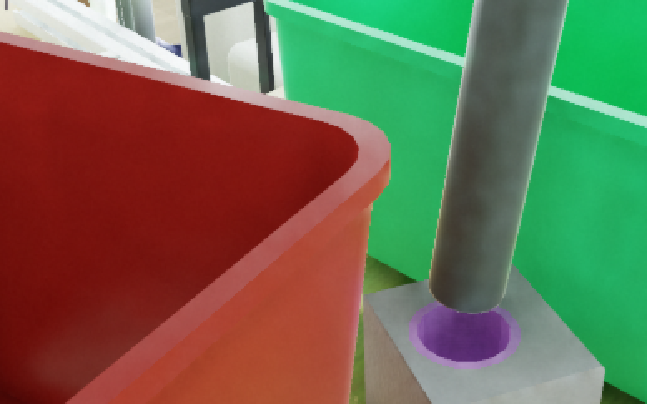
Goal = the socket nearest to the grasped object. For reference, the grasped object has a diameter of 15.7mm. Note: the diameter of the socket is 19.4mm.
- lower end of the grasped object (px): (465, 293)
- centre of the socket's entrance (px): (464, 331)
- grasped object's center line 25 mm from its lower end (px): (484, 191)
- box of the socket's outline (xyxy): [417, 303, 511, 362]
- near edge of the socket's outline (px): (462, 362)
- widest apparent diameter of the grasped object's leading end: 77 px
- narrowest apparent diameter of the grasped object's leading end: 44 px
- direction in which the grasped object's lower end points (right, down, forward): [-0.08, 0.85, 0.52]
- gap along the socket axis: 7.9 mm
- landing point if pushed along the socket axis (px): (463, 323)
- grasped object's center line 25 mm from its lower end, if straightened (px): (468, 191)
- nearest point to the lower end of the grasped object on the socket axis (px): (465, 301)
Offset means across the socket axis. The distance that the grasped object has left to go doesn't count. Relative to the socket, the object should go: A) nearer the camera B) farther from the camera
A
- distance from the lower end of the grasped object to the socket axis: 2.6 mm
